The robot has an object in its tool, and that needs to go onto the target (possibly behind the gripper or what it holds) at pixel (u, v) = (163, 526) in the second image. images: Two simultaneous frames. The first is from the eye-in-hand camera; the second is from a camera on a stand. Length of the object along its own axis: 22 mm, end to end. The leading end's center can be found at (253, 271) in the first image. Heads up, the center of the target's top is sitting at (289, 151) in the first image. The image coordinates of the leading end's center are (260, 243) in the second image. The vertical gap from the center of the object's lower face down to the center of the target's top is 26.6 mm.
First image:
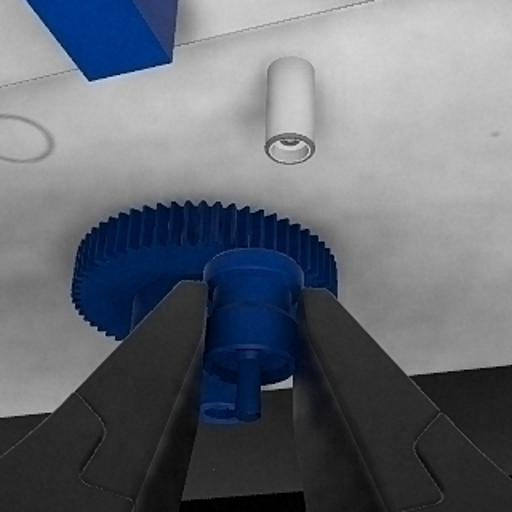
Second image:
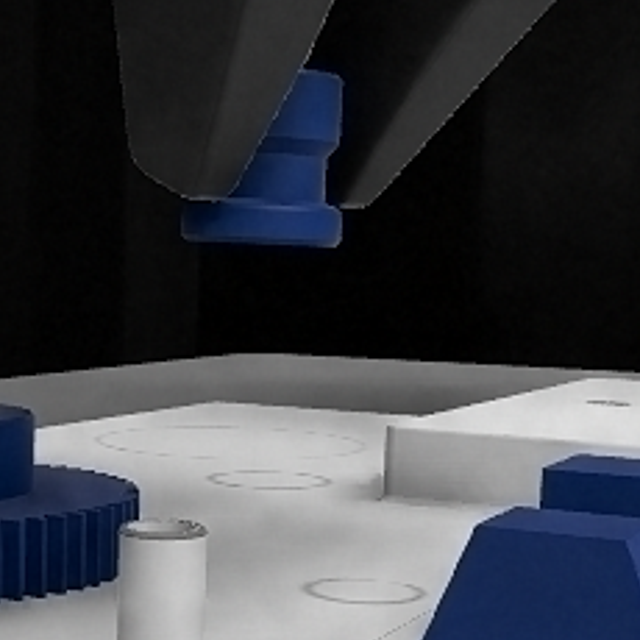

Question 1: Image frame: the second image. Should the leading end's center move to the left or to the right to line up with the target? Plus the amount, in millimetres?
Left, 8.4 mm
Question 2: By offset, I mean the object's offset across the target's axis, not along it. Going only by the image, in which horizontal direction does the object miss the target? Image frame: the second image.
Rightward
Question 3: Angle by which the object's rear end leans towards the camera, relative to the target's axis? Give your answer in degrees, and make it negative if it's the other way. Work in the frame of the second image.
+1
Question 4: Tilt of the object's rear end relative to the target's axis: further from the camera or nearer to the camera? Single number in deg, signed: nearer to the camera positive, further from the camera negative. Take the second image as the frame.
+1
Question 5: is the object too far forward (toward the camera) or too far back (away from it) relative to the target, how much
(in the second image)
too far forward, 1.4 mm
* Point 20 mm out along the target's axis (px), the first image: (288, 256)
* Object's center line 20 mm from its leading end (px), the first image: (248, 401)
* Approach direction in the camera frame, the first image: [0.04, -0.85, 0.52]
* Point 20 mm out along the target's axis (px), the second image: (167, 313)
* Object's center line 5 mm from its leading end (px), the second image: (263, 188)
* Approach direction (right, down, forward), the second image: [-0.02, 0.99, 0.12]
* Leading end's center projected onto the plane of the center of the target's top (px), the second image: (252, 531)
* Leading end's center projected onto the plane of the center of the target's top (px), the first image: (258, 125)
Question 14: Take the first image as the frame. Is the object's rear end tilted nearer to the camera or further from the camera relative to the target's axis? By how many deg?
Nearer, 1 deg
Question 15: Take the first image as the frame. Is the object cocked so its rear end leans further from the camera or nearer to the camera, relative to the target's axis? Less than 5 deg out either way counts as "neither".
neither
